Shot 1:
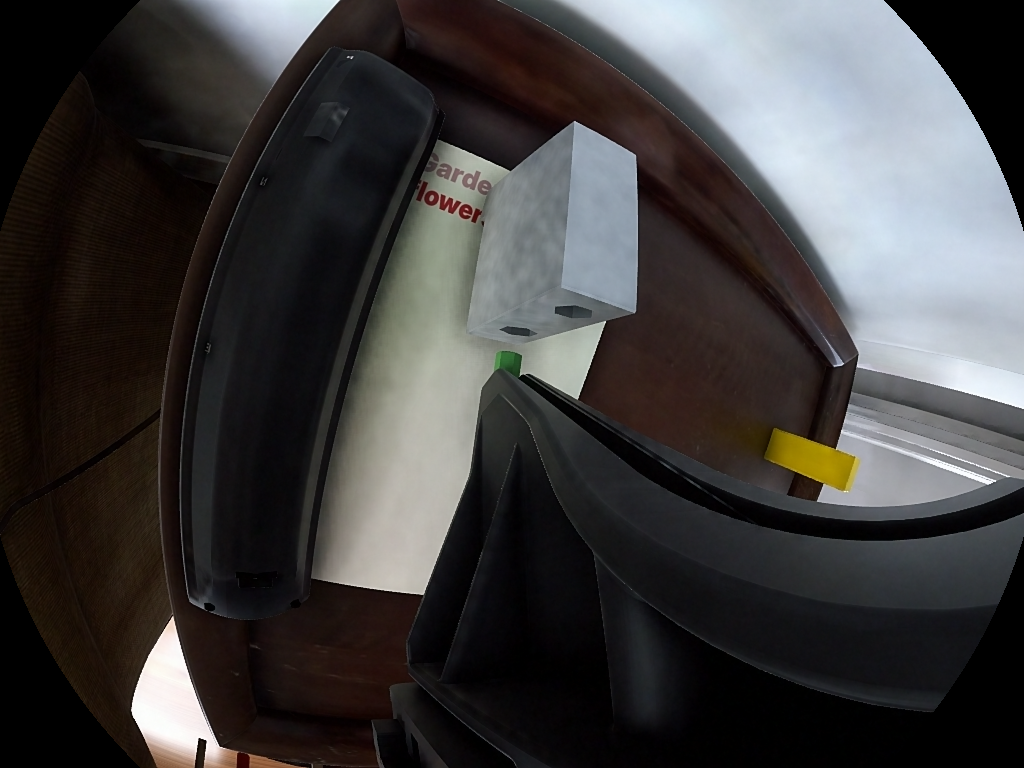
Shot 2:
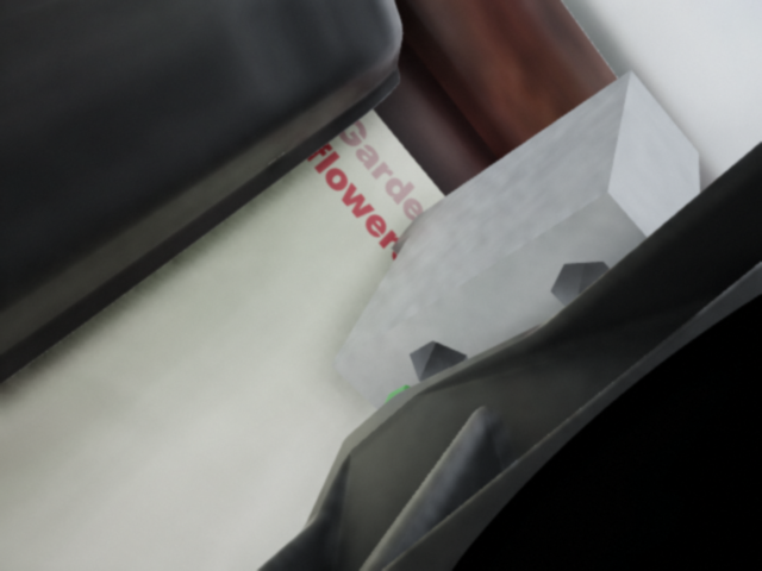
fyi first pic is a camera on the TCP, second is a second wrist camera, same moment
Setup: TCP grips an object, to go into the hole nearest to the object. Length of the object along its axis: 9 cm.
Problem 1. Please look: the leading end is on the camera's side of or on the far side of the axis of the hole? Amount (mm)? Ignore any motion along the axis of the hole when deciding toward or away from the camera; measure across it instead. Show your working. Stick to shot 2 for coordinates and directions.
Shot 2: leading end at (412, 402), hole at (442, 368)
Shot 1: leading end at (509, 353), hole at (518, 331)
Let g be the gap along the axis, d the offset away from shot 2's camera, and s the offset to the right in shot 2
s ≈ -2.2 mm
In shot 2 it looks 6.7 mm out along the axis: 0.71 g + 0.71 d + 0.01 s = 6.7
In shot 1 it looks 6.8 mm out along the axis: 0.97 g + 0.23 d - 0.02 s = 6.8
Solving: g = 6.2 mm, d = 3.3 mm
Final answer: far side, 3.3 mm
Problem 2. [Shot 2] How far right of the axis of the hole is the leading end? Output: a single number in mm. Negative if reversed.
-2.2
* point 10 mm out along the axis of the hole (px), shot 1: (514, 365)
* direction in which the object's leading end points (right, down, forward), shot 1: [0.13, -0.98, 0.12]
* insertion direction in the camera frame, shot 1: [0.13, -0.99, 0.09]
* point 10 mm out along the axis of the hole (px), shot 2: (423, 412)
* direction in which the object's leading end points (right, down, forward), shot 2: [0.34, -0.55, 0.77]
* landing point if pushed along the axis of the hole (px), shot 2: (423, 376)
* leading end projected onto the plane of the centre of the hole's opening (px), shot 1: (511, 333)
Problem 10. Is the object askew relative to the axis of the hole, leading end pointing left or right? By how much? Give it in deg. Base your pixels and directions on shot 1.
0°
